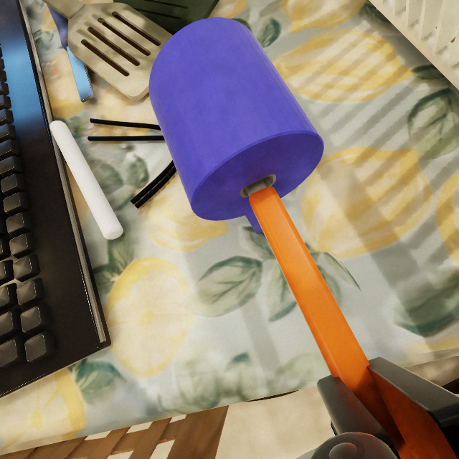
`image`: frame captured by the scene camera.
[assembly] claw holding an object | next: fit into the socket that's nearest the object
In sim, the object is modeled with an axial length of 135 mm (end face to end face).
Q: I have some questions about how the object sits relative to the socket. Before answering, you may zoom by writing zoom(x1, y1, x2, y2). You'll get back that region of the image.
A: zoom(190, 150, 320, 280)
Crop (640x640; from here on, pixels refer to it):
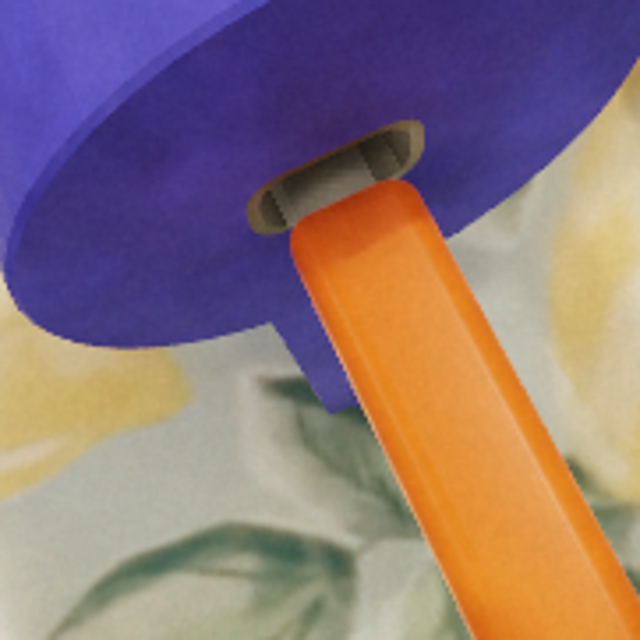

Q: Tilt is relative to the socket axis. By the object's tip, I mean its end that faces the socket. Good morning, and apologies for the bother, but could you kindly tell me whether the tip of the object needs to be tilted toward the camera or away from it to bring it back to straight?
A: Toward

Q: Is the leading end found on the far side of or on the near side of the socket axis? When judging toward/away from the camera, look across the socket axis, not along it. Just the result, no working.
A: Far side

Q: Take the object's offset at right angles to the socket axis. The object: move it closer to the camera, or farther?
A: Closer

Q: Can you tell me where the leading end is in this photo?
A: (344, 207)

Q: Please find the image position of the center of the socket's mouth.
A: (335, 180)

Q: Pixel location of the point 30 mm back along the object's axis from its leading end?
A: (517, 548)

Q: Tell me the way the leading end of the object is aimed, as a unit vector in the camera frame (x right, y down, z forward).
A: [-0.36, -0.86, 0.37]

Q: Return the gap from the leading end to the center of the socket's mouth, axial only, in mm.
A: 1.8 mm

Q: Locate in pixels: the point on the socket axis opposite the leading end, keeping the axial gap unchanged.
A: (345, 199)

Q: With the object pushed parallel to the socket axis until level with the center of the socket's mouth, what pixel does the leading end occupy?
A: (335, 188)
